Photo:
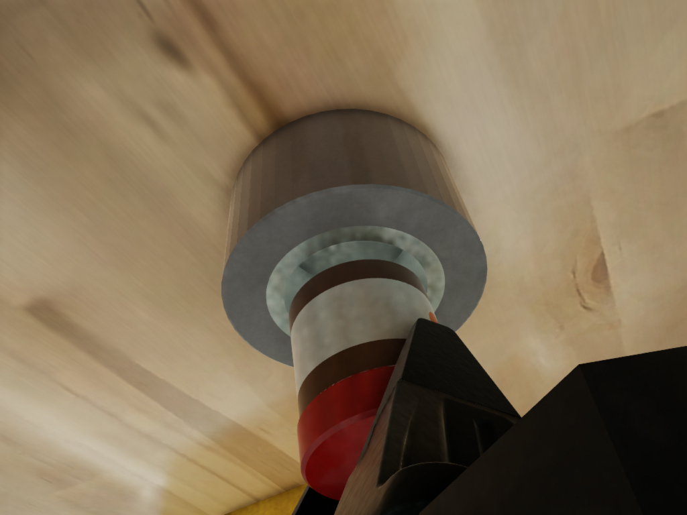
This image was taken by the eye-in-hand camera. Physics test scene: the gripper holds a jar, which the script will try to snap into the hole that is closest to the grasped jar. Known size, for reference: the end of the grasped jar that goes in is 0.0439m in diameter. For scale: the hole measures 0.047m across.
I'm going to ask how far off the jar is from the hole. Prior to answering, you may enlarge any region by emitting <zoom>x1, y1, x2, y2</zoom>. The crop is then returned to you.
<zoom>240, 180, 480, 420</zoom>
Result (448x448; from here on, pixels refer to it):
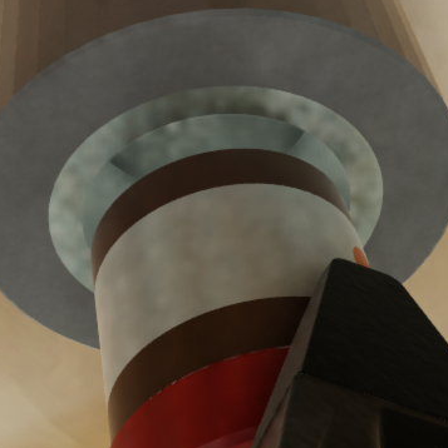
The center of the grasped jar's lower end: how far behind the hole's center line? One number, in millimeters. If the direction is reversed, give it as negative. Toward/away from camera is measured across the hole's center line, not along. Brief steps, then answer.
Leading end at [219, 238], hole at [217, 216]
Gap along the axis ≈ 5.5 mm
Pushed straight in, it lands at [215, 215]
Its miss has a component of 1.7 px toward the viewer
Scale that way ≈ 3.94 px/mm
Offset = 1.7 / 3.94 = 0.4 mm
Answer: -0.4
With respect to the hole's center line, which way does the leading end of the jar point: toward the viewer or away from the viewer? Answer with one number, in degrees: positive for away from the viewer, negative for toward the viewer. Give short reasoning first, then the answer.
Leading end at [219, 238]
30 mm back along its center line: [255, 384]
If it were straight, that would be at [241, 387]
The difference has a component of 0.8 px toward the viewer
At about 3.86 px/mm, that's 0.8 / 3.86 = 0.2 mm
Its back end leans asin(0.2 / 30) = 0° that way
Answer: 0
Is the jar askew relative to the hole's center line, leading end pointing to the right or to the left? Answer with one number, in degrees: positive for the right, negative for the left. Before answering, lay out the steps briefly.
Leading end at [219, 238]
30 mm back along its center line: [255, 384]
If it were straight, that would be at [241, 387]
The difference has a component of 13.5 px to the right
At about 6.78 px/mm, that's 13.5 / 6.78 = 2.0 mm
Its back end leans asin(2.0 / 30) = 4° that way, so its leading end points to the left
Answer: -4
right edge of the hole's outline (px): [350, 196]
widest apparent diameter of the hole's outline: 270 px
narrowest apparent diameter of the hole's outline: 186 px
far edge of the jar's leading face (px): [231, 316]
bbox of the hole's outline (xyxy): [81, 113, 350, 302]
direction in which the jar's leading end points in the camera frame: [-0.16, -0.65, 0.74]
